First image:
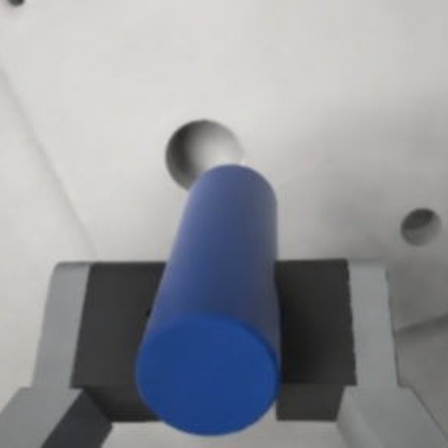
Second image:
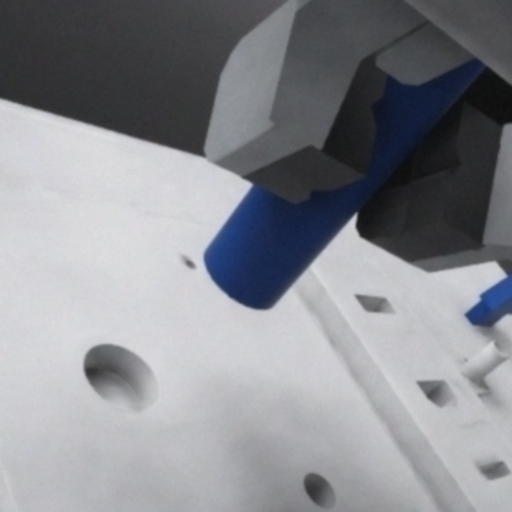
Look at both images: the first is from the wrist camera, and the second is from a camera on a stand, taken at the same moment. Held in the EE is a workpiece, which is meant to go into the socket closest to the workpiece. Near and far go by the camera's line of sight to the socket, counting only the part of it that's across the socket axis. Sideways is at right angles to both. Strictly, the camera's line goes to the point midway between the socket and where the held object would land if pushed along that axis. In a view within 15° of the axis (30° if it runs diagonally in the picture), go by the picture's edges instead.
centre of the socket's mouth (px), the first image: [204, 158]
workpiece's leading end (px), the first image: [232, 206]
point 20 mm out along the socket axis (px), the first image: [195, 191]
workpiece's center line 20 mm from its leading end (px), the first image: [224, 258]
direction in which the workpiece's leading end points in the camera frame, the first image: [0.03, -0.31, 0.95]
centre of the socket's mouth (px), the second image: [123, 376]
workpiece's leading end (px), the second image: [239, 278]
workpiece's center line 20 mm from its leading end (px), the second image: [310, 190]
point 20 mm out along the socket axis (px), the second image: [174, 308]
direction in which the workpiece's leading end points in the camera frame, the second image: [-0.53, 0.59, 0.61]
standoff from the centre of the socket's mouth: 30 mm
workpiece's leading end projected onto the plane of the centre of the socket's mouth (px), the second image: [155, 382]
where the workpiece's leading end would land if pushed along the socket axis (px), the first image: [239, 153]

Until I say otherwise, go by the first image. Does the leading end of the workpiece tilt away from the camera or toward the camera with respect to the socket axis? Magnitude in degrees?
0°

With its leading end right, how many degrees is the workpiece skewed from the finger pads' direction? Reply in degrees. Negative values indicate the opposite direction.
0

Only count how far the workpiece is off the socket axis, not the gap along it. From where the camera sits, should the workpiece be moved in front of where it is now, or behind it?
behind
